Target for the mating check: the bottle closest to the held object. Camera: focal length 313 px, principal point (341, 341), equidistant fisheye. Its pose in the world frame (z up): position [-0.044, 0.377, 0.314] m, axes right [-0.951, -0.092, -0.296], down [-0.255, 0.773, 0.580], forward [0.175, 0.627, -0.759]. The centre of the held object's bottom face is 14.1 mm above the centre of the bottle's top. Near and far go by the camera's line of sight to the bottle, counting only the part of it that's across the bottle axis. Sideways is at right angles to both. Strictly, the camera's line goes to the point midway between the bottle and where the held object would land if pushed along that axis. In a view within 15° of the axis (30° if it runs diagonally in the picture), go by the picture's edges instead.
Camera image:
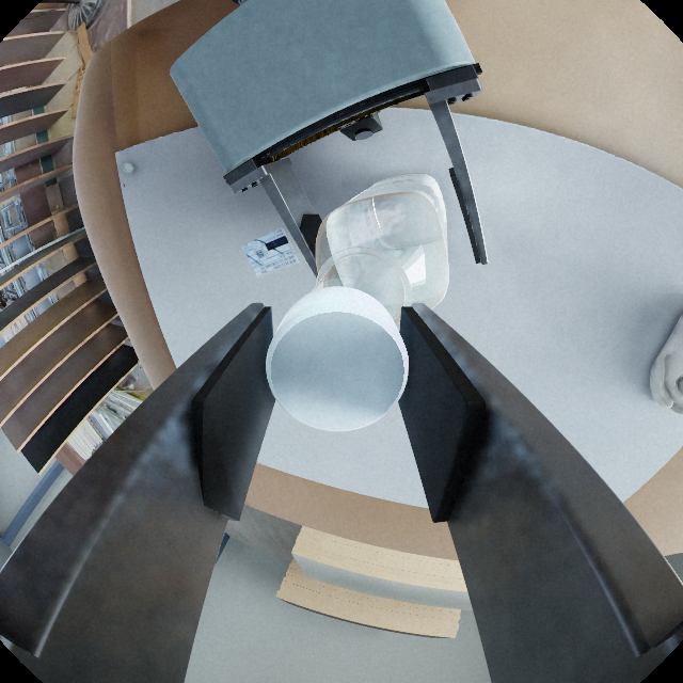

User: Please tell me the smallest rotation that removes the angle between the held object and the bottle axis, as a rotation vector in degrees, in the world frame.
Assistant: [-17, 15, 0]
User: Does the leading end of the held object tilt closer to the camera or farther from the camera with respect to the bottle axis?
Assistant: Farther
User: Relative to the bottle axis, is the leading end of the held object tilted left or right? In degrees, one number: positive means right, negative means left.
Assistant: -10
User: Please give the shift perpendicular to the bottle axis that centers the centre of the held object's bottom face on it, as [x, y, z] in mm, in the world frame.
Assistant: [0.4, -0.2, 0.0]
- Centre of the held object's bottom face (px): (337, 345)
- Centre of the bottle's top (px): (349, 320)
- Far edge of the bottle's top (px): (333, 351)
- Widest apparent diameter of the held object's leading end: 119 px
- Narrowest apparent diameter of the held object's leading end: 109 px
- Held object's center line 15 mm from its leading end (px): (337, 366)
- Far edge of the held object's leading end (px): (317, 392)
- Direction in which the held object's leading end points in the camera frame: [0.00, -0.38, 0.93]
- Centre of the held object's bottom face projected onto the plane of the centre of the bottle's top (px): (350, 321)
